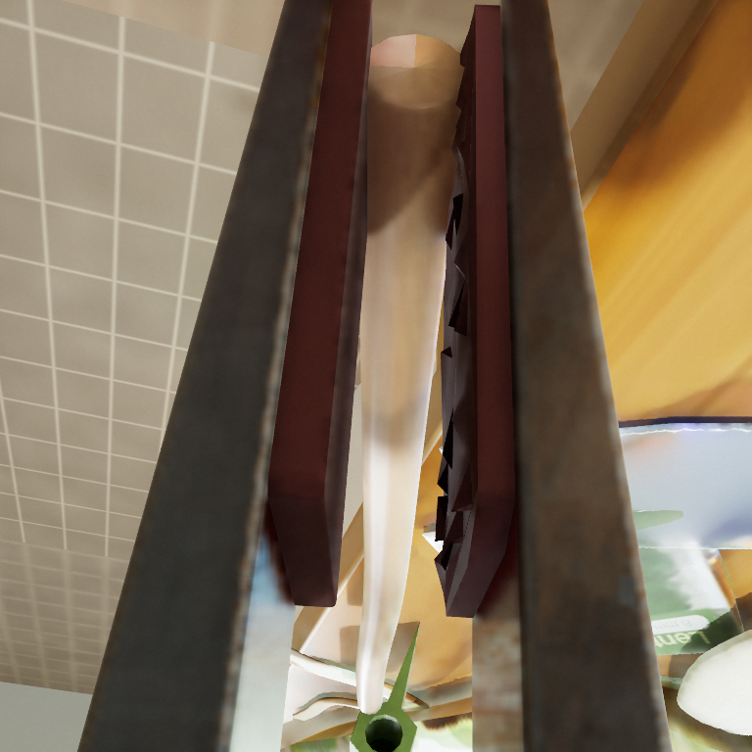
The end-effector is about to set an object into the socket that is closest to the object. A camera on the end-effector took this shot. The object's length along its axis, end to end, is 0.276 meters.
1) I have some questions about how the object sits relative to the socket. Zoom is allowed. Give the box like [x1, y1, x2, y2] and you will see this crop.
[300, 612, 440, 752]
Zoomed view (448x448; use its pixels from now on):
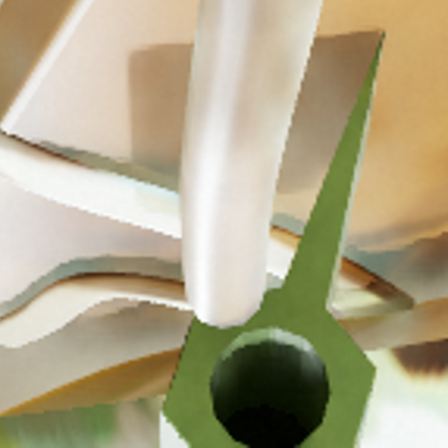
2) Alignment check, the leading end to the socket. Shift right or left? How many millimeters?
5.7 mm right
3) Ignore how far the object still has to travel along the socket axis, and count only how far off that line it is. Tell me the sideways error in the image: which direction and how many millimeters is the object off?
Left, 5.7 mm
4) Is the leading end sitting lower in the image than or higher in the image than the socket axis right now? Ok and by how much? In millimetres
5.4 mm higher
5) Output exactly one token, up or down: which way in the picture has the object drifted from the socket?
up
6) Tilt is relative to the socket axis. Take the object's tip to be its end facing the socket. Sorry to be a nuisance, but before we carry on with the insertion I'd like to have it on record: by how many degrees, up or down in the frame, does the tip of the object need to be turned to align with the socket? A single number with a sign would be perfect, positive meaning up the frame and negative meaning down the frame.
-6°
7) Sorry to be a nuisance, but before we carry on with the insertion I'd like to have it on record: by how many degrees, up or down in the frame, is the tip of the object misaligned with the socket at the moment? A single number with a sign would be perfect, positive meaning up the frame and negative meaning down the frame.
+6°
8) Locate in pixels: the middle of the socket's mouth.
[269, 389]
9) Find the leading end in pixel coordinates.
[224, 285]
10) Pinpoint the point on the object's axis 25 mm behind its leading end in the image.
[227, 241]
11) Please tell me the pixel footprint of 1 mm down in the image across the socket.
9.0
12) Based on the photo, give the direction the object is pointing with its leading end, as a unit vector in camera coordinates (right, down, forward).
[-0.02, 0.51, 0.86]
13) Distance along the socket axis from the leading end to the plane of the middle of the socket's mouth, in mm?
Unclear from nearly end-on: probably 0 to 34 mm. A look from the side would settle it.
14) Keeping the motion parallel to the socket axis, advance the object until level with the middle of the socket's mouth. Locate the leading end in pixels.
[221, 340]
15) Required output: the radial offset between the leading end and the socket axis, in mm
7.8
